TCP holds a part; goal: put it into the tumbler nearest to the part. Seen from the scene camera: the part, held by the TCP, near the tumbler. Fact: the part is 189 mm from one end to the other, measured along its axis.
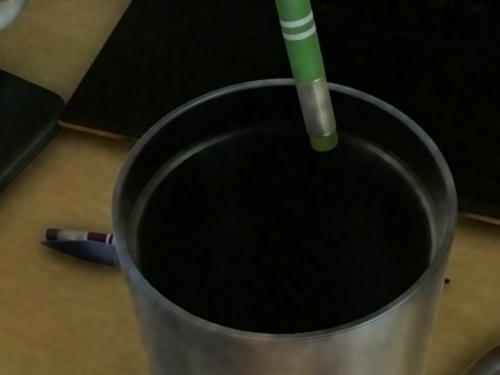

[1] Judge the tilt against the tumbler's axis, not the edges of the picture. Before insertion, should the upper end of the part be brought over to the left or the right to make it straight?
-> right
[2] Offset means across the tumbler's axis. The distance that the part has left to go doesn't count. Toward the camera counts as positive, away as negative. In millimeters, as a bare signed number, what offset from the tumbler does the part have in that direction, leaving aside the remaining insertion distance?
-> -9.4
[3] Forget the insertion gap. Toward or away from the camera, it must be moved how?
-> Toward the camera
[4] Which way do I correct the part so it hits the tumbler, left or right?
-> left
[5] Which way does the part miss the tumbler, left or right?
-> right
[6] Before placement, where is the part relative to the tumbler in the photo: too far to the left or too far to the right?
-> It's too far to the right.
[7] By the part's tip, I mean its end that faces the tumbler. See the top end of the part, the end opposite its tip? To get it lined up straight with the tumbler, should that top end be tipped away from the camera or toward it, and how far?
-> Toward the camera, 12.1 degrees.
